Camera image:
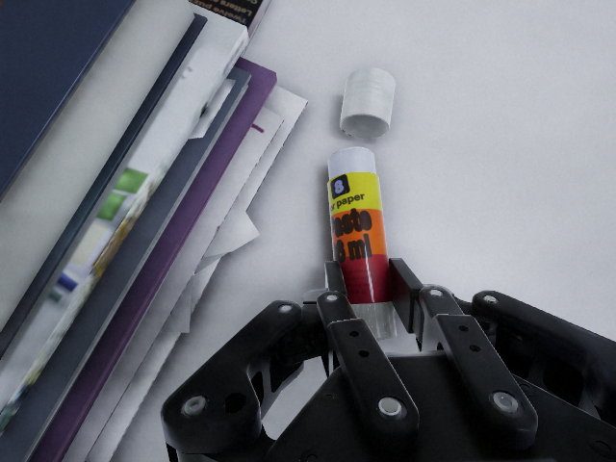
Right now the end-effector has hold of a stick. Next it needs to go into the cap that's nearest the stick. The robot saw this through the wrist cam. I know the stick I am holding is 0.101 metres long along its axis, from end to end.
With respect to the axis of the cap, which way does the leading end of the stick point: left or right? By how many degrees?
left, 13°
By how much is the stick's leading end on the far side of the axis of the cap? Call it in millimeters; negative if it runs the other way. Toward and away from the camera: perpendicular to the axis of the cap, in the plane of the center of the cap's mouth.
1.1
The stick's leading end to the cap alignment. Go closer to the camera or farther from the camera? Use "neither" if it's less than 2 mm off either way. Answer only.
neither
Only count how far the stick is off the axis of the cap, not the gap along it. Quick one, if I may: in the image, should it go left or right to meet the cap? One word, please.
right
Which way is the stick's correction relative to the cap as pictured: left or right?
Right
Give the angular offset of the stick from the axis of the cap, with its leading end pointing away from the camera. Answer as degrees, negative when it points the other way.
1
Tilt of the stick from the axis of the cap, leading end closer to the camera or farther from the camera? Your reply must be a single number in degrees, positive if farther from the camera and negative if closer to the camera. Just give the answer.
1
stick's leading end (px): (350,155)
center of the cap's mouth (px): (364,127)
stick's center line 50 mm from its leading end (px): (358,239)
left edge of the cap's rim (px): (341,124)
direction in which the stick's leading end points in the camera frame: [-0.06, -0.98, 0.20]
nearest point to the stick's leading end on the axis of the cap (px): (360,155)
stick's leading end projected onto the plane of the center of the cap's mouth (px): (354,127)
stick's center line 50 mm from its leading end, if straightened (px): (338,239)
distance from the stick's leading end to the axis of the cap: 5.6 mm
